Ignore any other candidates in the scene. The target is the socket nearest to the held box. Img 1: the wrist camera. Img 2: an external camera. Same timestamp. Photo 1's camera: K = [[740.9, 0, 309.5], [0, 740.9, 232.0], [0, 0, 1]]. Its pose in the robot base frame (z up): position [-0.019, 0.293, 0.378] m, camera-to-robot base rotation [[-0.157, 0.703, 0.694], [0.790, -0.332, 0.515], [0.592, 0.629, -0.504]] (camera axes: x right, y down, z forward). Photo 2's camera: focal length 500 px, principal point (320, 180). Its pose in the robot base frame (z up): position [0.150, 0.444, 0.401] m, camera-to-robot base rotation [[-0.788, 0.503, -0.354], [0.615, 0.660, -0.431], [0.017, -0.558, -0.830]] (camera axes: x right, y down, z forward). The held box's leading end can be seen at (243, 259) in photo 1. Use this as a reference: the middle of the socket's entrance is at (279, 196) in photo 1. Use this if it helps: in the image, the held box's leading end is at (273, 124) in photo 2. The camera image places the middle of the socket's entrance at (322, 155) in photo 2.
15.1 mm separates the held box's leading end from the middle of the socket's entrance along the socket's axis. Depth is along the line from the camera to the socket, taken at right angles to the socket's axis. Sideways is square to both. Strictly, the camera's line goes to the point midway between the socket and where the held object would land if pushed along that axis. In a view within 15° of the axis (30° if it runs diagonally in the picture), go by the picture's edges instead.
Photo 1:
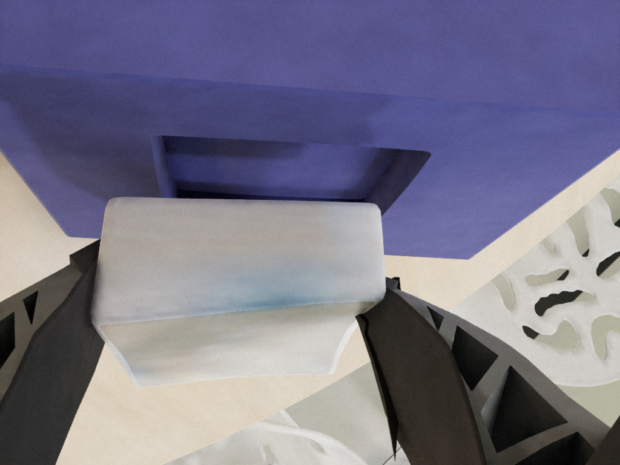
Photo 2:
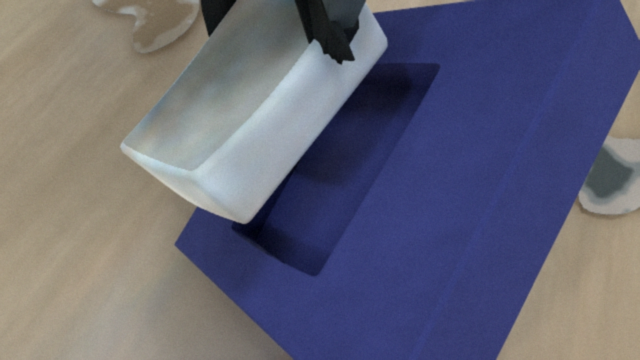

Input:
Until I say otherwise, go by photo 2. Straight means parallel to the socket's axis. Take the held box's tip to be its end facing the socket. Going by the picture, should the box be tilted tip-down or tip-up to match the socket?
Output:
tip-up

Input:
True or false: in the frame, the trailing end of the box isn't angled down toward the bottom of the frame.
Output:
True

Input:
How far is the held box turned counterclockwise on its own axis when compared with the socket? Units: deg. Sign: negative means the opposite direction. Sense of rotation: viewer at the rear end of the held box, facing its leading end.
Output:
+1.4

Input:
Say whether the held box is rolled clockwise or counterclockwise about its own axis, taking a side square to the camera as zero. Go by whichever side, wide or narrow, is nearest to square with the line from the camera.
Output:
counterclockwise

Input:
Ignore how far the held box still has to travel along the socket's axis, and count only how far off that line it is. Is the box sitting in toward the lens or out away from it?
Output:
out

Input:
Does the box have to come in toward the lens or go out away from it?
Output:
in
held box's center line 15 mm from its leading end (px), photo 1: (240, 324)
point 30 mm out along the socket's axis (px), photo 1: (273, 327)
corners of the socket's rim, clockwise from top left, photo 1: (144, 130), (434, 151), (369, 240), (170, 228)
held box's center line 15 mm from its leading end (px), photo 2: (238, 88)
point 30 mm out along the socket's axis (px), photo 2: (244, 97)
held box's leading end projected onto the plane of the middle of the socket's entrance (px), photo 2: (309, 151)
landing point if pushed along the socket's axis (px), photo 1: (246, 194)
